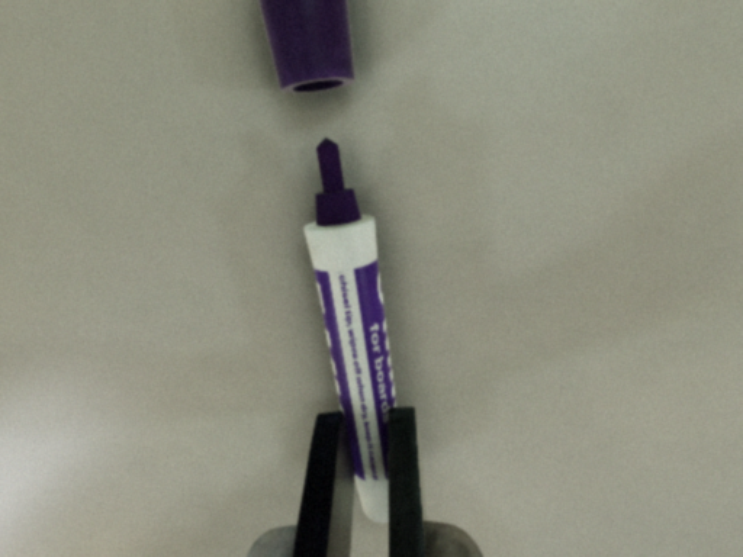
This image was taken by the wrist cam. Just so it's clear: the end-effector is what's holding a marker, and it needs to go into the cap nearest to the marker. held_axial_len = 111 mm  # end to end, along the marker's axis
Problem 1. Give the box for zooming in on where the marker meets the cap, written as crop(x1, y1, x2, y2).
crop(200, 20, 450, 270)
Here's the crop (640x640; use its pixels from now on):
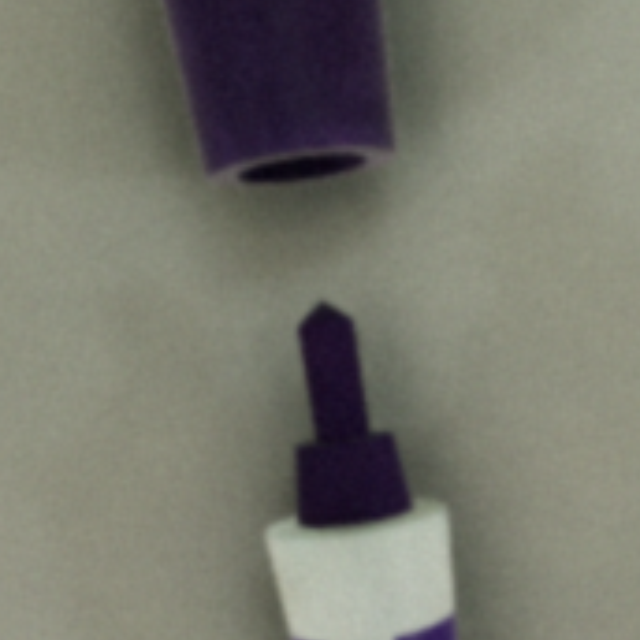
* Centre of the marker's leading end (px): [321, 299]
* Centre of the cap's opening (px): [302, 168]
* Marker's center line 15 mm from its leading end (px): [349, 472]
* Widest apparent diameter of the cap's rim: 131 px
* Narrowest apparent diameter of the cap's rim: 23 px
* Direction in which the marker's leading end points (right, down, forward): [-0.13, -0.94, -0.32]
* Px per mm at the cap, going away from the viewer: 2.1
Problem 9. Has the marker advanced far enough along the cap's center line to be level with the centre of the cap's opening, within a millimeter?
No
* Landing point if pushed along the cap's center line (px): [298, 164]
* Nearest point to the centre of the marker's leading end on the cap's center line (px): [324, 299]
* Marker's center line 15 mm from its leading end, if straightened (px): [350, 471]
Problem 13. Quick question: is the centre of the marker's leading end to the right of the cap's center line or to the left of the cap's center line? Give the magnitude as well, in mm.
0 mm
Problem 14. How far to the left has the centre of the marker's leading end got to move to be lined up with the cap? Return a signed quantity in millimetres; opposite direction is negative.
0
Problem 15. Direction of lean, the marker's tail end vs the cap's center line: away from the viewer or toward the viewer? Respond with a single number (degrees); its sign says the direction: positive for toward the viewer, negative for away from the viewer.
1
